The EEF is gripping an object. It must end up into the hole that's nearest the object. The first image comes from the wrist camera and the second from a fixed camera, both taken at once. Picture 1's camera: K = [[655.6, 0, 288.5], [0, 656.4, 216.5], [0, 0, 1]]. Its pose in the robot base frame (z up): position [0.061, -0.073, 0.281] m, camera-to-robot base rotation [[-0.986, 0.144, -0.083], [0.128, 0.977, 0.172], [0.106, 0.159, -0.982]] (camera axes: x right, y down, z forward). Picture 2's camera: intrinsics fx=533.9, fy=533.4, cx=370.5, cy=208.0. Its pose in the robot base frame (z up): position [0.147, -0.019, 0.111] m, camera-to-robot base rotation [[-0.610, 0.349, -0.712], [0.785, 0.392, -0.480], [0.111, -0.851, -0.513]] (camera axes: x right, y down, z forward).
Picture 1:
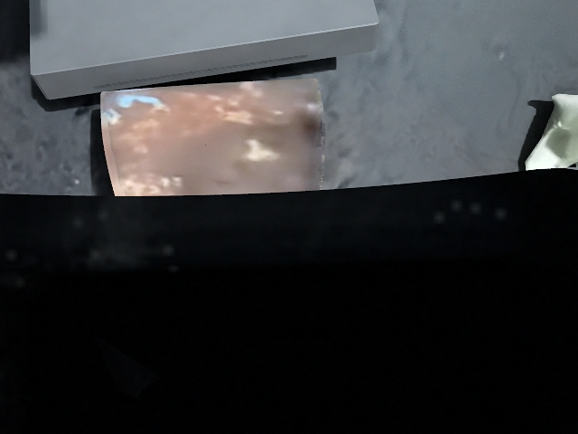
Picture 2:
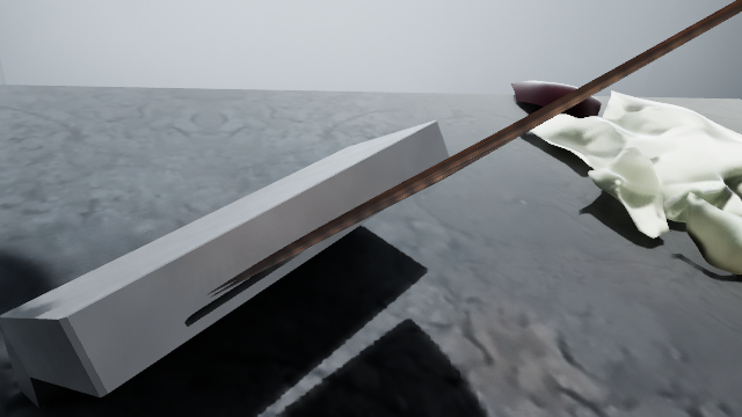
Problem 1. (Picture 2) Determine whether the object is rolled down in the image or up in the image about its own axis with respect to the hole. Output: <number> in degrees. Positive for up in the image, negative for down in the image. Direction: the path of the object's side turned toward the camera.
4.5

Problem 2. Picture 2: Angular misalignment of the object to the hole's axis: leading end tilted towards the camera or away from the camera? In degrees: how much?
Away, 7.2 degrees

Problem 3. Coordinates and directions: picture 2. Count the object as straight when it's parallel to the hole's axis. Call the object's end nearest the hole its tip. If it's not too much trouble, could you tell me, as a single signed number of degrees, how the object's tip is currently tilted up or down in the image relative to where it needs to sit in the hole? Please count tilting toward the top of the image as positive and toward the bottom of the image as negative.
-12.6°

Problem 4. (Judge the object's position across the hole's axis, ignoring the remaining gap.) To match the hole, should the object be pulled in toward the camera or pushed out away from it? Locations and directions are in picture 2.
Pulled in

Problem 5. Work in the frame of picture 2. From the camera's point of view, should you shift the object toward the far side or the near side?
The near side

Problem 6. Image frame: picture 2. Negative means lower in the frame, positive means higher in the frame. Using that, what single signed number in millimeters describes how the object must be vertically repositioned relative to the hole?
-1.4 mm
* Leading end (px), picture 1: (211, 84)
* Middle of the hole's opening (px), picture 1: (201, 71)
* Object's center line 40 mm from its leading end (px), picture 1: (215, 168)
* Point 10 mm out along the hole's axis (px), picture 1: (204, 94)
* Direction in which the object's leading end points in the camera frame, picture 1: [-0.11, -0.79, 0.60]
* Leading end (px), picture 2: (344, 227)
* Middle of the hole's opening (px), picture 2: (319, 237)
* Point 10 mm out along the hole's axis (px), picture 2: (348, 233)
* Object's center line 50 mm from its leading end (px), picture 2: (507, 136)
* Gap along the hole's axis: 6.4 mm
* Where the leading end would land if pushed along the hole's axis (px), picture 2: (326, 230)
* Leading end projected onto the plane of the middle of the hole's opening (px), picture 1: (208, 69)
